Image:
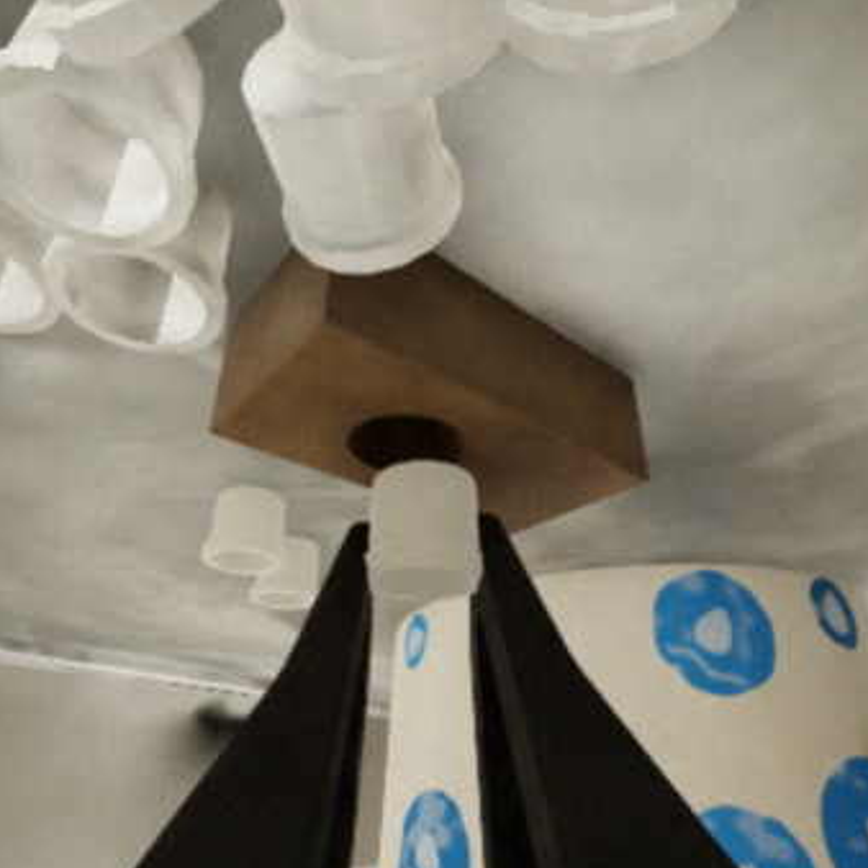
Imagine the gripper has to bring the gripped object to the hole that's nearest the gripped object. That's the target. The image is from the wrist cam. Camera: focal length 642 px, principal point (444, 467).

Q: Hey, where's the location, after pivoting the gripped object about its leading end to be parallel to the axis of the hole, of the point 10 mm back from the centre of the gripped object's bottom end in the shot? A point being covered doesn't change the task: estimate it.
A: (423, 540)
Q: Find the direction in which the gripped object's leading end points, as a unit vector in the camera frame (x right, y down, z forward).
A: [-0.01, -0.88, 0.47]
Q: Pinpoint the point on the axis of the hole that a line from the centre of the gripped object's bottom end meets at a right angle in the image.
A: (406, 456)
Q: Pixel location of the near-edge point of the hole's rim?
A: (406, 414)
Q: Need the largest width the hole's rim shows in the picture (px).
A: 118 px
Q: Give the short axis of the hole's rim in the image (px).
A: 59 px
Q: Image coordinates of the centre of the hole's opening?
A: (407, 446)
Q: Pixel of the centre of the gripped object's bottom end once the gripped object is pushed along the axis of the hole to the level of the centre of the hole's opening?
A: (424, 473)
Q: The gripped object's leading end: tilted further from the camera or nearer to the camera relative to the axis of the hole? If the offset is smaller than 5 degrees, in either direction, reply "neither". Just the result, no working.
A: neither
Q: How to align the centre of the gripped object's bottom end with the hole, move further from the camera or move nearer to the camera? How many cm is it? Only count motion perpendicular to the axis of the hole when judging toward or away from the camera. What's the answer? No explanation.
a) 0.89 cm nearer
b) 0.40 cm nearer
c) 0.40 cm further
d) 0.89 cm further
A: a
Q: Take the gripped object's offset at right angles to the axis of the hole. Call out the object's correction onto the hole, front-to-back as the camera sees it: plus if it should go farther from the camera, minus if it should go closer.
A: -8.9 mm
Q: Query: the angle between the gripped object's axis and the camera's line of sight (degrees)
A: 64 degrees
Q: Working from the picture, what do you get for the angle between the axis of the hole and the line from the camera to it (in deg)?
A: 60 degrees
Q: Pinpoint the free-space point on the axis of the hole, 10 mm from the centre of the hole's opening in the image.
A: (405, 506)
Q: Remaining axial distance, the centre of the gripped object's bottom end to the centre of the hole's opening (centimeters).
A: 0.18 cm
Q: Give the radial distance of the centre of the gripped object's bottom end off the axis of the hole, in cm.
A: 0.94 cm
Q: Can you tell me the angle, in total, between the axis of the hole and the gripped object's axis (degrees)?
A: 1 degree
